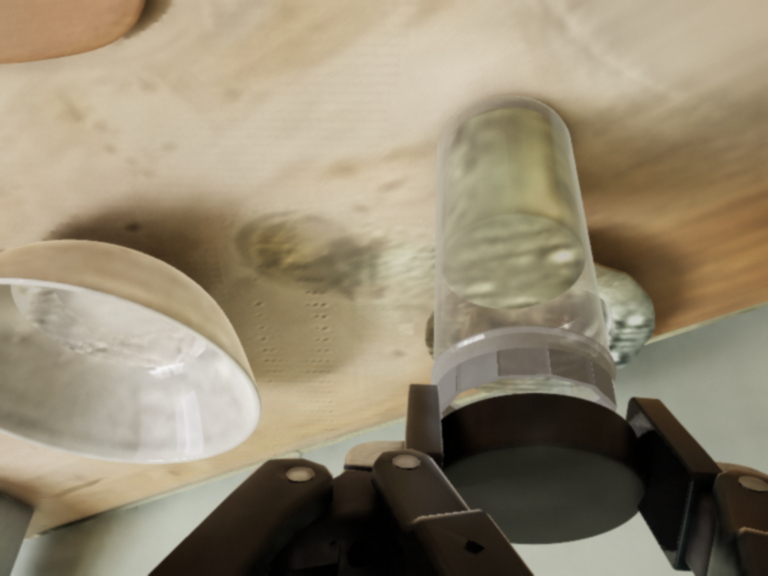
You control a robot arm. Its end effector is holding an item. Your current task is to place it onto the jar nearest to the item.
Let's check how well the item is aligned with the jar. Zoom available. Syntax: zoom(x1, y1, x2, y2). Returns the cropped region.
zoom(300, 246, 630, 576)
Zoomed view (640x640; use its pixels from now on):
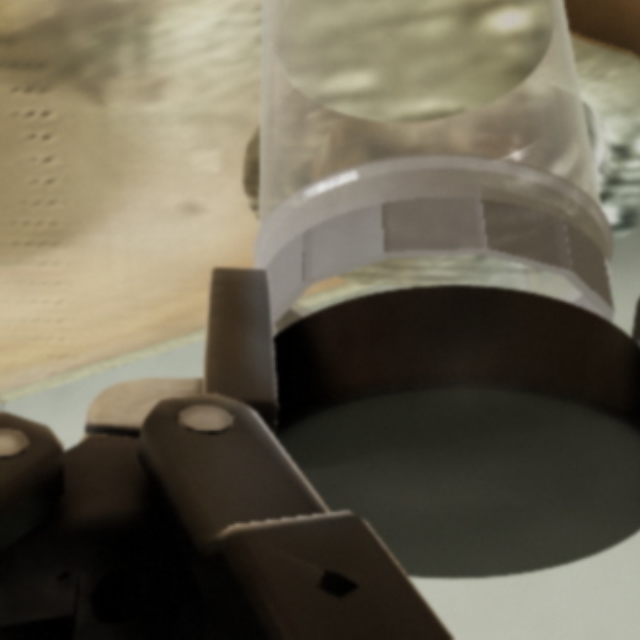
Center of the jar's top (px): (436, 340)
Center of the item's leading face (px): (442, 399)
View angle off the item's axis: 60 degrees
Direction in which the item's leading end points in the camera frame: [0.07, -0.73, 0.68]
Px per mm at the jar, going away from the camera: 3.7
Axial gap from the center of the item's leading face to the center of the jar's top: 8 mm
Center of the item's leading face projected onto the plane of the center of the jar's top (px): (437, 343)
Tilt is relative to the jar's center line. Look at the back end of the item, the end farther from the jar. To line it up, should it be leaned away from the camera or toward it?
Away
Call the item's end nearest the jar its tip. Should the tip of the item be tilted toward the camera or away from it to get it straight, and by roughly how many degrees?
Toward the camera, 5°
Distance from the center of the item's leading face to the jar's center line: 1 mm
